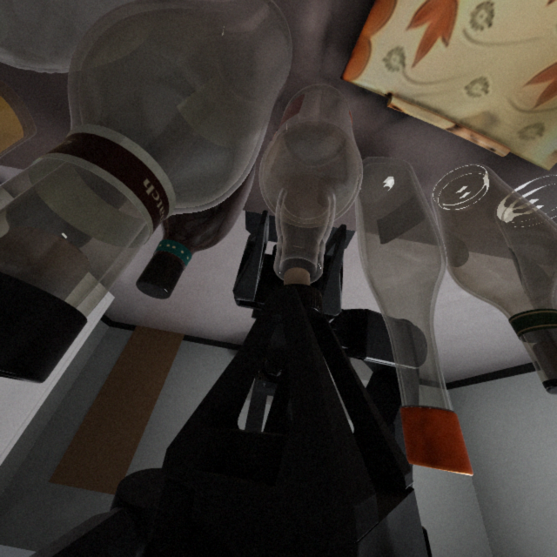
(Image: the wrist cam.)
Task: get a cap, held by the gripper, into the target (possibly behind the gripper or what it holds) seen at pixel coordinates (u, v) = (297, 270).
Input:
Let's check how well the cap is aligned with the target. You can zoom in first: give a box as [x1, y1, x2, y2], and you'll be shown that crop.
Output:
[250, 230, 350, 330]
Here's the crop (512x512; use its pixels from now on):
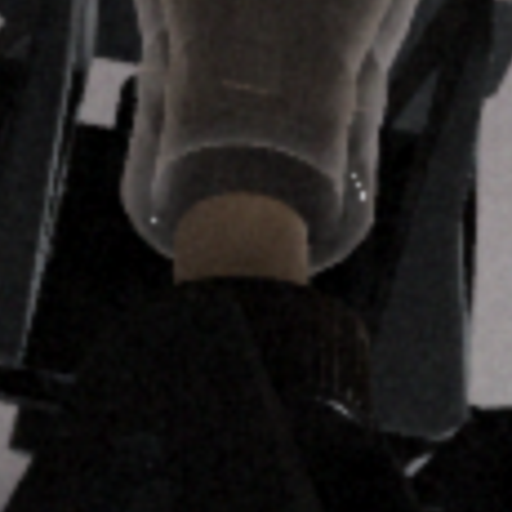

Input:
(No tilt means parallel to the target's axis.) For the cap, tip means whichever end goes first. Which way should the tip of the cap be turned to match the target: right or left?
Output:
Right

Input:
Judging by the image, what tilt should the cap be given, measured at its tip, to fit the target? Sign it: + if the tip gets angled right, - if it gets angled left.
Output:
5.4°

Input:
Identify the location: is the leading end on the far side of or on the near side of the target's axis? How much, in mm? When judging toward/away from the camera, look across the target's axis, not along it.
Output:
Near side, 0.1 mm
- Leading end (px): (241, 228)
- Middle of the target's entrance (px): (245, 210)
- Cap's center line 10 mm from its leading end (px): (240, 301)
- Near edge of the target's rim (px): (253, 146)
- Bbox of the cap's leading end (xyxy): [176, 189, 306, 263]
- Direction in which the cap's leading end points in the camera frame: [0.06, -0.83, 0.55]
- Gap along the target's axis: 2.9 mm
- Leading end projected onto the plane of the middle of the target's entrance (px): (243, 209)
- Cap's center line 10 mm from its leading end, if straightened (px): (232, 298)
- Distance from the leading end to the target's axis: 0.2 mm
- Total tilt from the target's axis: 5.9°
